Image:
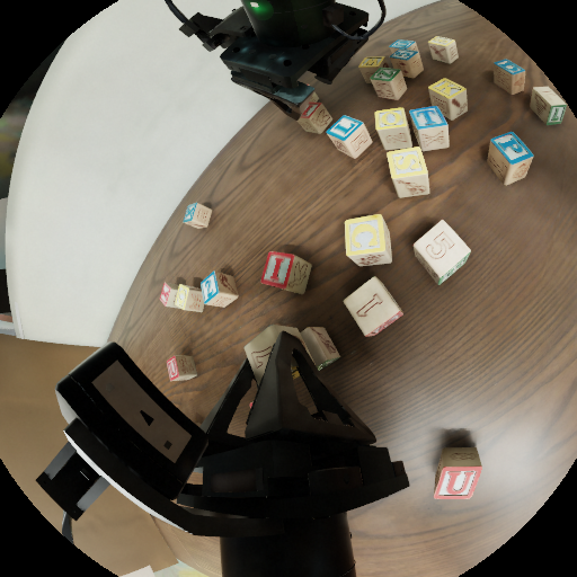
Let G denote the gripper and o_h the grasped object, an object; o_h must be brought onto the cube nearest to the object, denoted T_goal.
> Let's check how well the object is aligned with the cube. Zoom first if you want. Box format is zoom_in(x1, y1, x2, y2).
zoom_in(230, 290, 350, 410)
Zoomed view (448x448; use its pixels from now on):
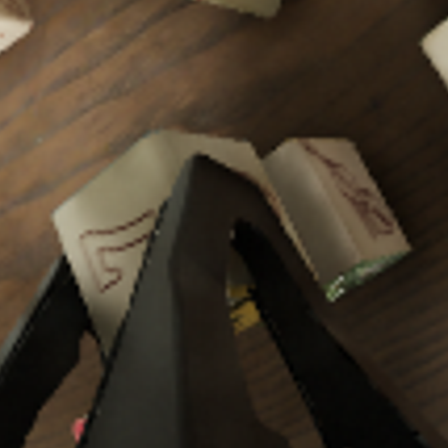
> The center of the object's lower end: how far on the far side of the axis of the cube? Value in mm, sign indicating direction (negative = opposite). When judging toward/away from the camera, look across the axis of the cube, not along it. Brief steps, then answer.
Leading end at [232, 248], cube at [270, 235]
Gap along the axis ≈ 11.6 mm
Pushed straight on, it lands at [263, 244]
Its miss has a component of 8.3 px further from the camera
Scale that way ≈ 4.17 px/mm
Offset = 8.3 / 4.17 = 2.0 mm
Answer: 2.0
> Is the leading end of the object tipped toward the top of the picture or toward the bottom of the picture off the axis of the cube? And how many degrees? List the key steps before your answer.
Leading end at [232, 248]
30 mm back along its center line: [127, 249]
If it were straight, that would be at [134, 261]
The difference has a component of 12.4 px toward the top of the picture
At about 5.9 px/mm, that's 12.4 / 5.9 = 2.1 mm
Its back end leans asin(2.1 / 30) = 4° that way, so its leading end points toward the bottom of the picture
Answer: Down, 4°
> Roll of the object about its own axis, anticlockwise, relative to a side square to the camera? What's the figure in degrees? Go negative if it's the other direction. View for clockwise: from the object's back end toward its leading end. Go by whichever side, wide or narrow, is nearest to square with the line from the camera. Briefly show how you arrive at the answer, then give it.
Across its leading end, its midline runs from [202, 183] to [265, 316]
Square to the camera, that would run from [230, 172] to [234, 325]
So it's rolled about 29° anticlockwise
Answer: 29
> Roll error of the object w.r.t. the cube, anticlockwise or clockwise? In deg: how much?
Anticlockwise, 2°
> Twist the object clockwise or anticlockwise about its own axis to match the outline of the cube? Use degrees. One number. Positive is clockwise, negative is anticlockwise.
2
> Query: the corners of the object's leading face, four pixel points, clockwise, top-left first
[153, 220], [254, 143], [323, 279], [211, 349]
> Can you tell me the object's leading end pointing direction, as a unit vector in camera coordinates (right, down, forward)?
[0.60, 0.22, 0.77]
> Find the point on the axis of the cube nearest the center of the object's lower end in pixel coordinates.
[240, 239]
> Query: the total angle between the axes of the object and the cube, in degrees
5°
